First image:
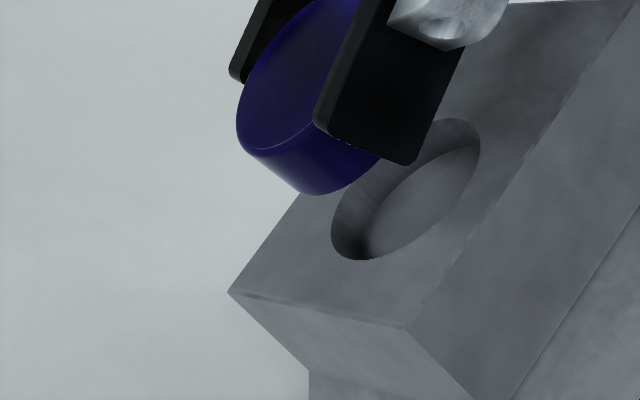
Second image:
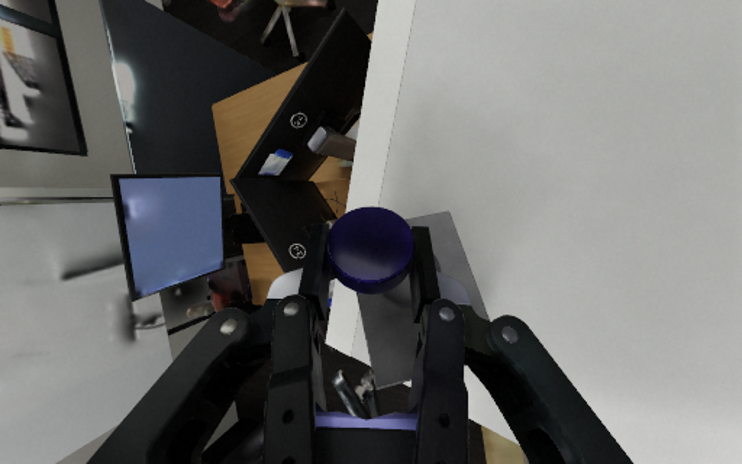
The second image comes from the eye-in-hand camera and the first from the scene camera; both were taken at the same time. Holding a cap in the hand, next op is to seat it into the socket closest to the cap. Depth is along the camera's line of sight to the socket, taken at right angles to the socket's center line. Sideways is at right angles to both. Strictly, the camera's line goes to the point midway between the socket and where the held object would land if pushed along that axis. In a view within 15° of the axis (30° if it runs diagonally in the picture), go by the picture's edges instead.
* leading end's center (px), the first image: (355, 113)
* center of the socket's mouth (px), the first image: (403, 188)
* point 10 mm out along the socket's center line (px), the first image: (376, 159)
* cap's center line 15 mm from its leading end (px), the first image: (302, 73)
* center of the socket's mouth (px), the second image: (407, 271)
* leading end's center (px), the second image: (370, 255)
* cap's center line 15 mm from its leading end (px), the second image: (370, 241)
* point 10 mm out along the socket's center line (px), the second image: (410, 267)
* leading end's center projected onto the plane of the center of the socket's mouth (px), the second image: (368, 270)
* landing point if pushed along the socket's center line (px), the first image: (451, 216)

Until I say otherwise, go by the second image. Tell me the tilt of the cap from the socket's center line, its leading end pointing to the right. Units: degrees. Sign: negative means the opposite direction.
1.4

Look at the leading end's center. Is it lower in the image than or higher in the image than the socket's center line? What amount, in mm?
higher, 1 mm

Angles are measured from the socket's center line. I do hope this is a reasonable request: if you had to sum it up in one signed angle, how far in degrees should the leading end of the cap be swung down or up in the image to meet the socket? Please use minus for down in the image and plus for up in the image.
+9.5°

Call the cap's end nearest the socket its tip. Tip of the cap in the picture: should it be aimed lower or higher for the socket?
higher

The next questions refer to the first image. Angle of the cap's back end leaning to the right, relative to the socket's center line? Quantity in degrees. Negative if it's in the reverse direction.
-9.1

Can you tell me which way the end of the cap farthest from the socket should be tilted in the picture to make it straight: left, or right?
Right
